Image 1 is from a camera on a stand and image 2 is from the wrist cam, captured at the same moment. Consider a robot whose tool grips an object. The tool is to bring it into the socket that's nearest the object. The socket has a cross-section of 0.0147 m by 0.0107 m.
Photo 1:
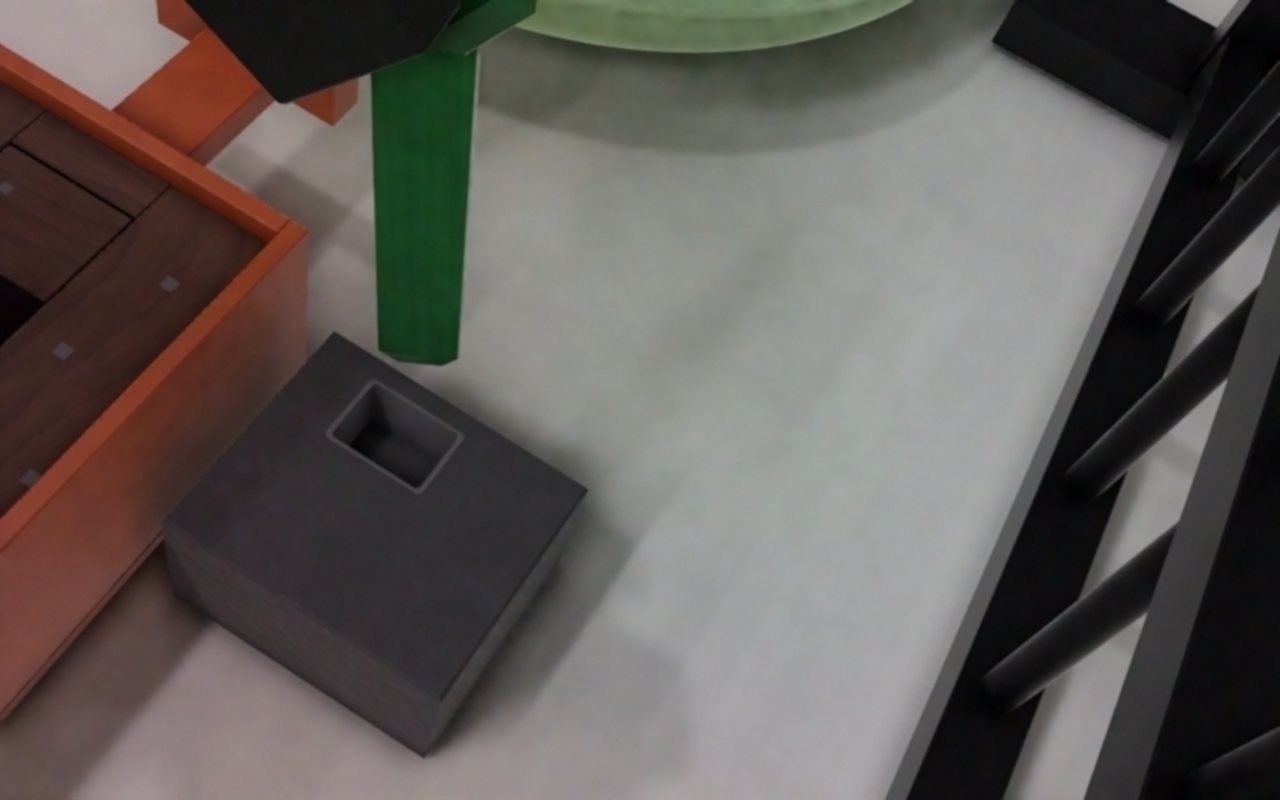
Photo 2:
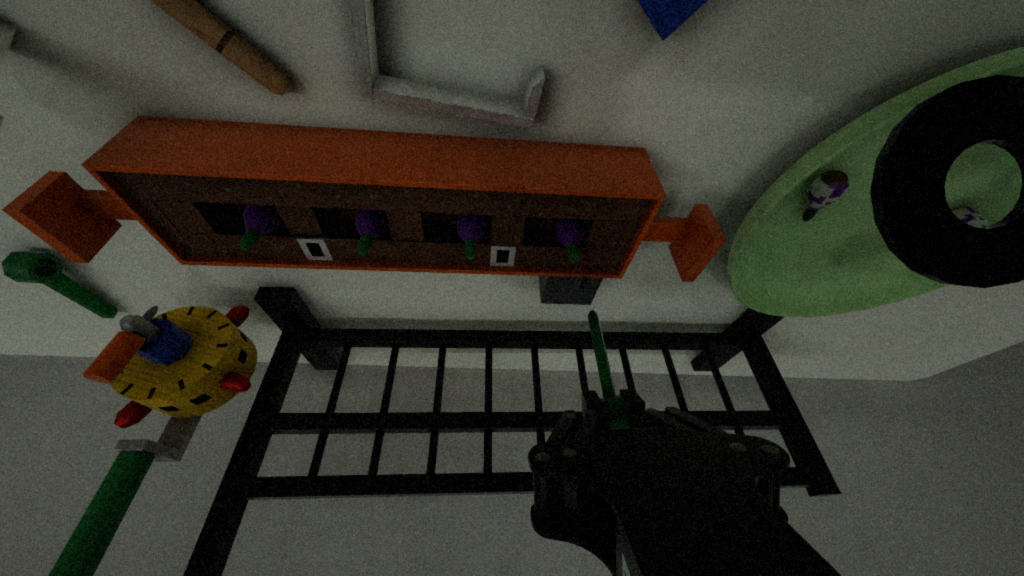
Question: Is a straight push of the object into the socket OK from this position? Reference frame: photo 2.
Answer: Not yet. Tilt the object's back end 4 deg to the far side, pivoting on its leading end. Turn it 28 deg clockwise, as seen from its back end. Move the object 1.9 mm to the near side. Then guide it straight in.
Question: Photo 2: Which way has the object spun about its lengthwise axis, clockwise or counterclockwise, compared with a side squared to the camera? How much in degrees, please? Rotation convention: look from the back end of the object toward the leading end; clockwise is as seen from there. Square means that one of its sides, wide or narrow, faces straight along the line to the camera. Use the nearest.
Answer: Can't tell exactly from this view: probably between 16 deg clockwise and 11 deg counterclockwise. I'd look again from closer, or from another side.
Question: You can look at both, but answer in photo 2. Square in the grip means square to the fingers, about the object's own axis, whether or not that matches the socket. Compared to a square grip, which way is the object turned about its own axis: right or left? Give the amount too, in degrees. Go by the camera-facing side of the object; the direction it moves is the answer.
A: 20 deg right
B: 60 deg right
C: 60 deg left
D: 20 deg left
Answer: D
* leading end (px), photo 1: (420, 358)
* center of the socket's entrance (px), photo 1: (395, 435)
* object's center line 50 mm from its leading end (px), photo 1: (426, 75)
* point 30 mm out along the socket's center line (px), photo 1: (411, 318)
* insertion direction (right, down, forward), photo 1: [-0.21, 0.50, 0.84]
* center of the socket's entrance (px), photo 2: (588, 283)
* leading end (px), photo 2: (592, 312)
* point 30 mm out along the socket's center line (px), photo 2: (595, 320)
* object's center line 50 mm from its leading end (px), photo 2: (607, 383)
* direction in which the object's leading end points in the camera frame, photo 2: [-0.02, -0.75, 0.66]
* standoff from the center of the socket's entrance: 22.8 mm
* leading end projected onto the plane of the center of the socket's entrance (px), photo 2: (587, 284)
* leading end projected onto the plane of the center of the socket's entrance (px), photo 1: (407, 443)
